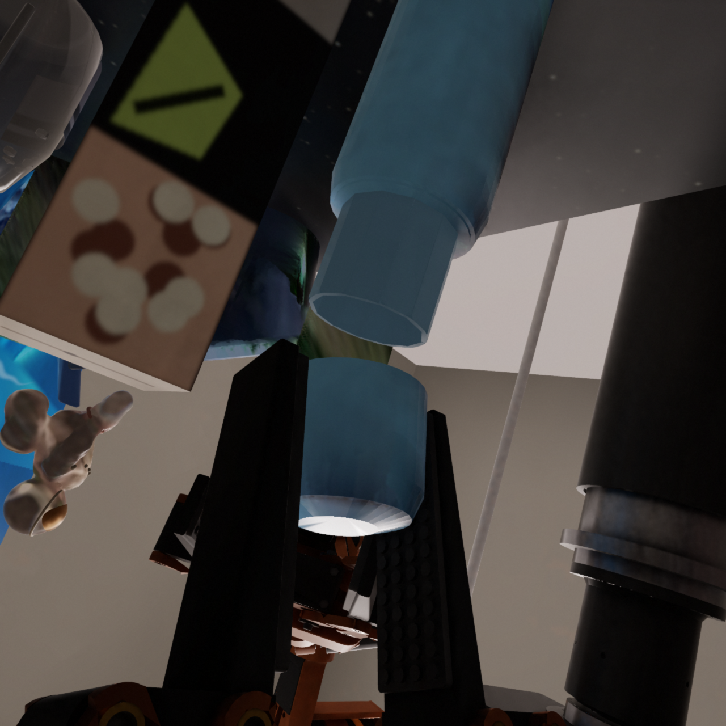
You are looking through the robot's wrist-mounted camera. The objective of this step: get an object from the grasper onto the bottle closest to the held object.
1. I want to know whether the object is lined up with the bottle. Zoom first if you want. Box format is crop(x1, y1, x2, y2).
crop(150, 210, 480, 540)
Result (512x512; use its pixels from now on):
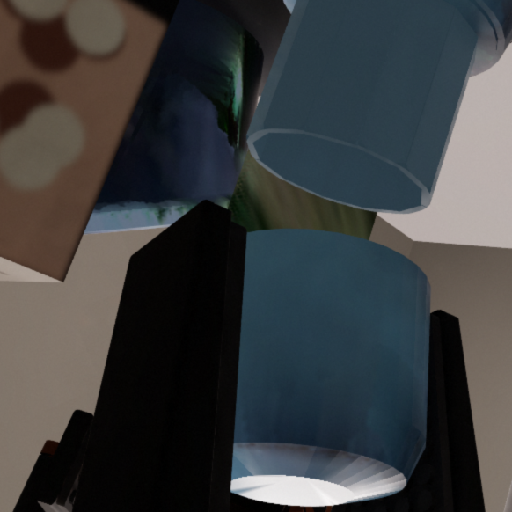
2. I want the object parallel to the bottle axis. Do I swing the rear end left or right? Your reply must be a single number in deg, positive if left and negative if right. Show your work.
Leading end at [310, 287]
30 mm back along its center line: [292, 474]
If it were straight, that would be at [248, 471]
The difference has a component of 41.7 px right
At about 6.73 px/mm, that's 41.7 / 6.73 = 6.2 mm
Its rear end leans asin(6.2 / 30) = 12° that way, so its leading end points left
So: 12
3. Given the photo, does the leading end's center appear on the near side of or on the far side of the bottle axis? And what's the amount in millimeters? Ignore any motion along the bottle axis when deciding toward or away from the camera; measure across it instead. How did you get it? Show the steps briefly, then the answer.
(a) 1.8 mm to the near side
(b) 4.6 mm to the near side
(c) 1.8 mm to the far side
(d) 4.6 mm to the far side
Leading end at [310, 287], bottle at [337, 174]
Gap along the axis ≈ 20.2 mm
Pushed straight on, it lands at [348, 174]
Its miss has a component of 3.4 px to the near side
Scale that way ≈ 1.89 px/mm
Offset = 3.4 / 1.89 = 1.8 mm
So: a
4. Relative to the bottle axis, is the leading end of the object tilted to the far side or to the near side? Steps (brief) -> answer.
If it were straight, the object would be seen about 79° from end-on
It's seen about 65° from end-on
Its rear end leans 79 - 65 = 14° to the near side, so its leading end points to the far side
So: Far side
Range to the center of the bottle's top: 15.3 cm
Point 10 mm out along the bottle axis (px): [319, 229]
